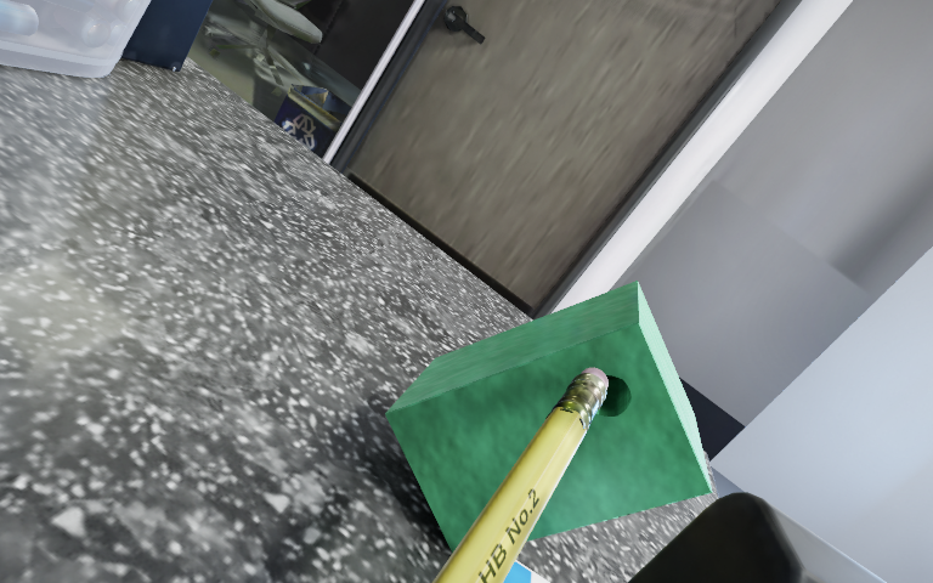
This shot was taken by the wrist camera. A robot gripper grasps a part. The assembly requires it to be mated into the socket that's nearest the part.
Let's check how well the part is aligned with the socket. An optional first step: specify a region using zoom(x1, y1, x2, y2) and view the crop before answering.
zoom(490, 310, 640, 460)
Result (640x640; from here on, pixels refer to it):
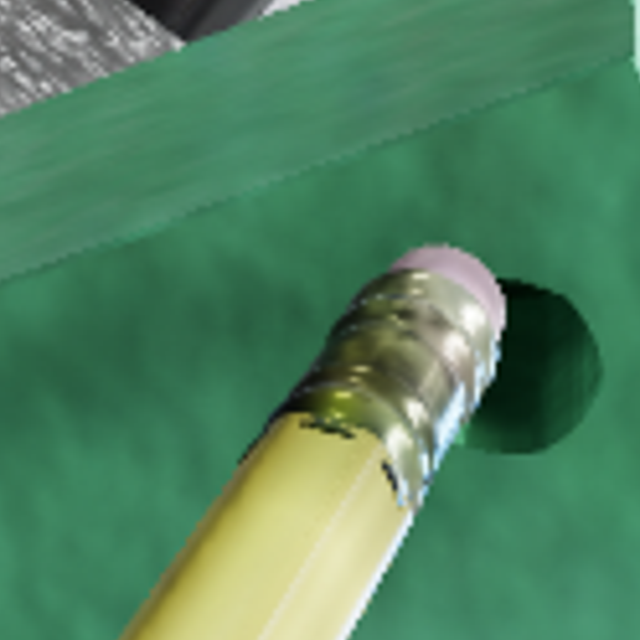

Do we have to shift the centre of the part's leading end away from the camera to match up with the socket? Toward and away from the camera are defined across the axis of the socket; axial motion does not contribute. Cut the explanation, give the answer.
yes

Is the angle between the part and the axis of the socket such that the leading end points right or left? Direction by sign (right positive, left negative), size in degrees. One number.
11

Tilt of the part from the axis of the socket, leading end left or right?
right

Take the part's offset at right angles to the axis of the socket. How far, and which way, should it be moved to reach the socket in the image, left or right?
3.1 mm right

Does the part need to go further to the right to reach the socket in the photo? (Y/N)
Y

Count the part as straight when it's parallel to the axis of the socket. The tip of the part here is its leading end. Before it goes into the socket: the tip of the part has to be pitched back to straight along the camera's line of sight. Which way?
Away from the lens

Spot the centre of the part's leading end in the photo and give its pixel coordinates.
(446, 298)

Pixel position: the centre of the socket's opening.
(502, 367)

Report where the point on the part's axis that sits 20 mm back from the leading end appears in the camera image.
(324, 492)

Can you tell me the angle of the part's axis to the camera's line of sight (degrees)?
30°

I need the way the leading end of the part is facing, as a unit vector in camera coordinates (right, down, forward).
[0.44, -0.30, 0.85]

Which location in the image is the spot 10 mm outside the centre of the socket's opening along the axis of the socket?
(495, 447)

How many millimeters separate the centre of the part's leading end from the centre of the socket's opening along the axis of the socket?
4.3 mm

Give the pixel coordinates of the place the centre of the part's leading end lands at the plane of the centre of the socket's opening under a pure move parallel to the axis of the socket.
(451, 267)
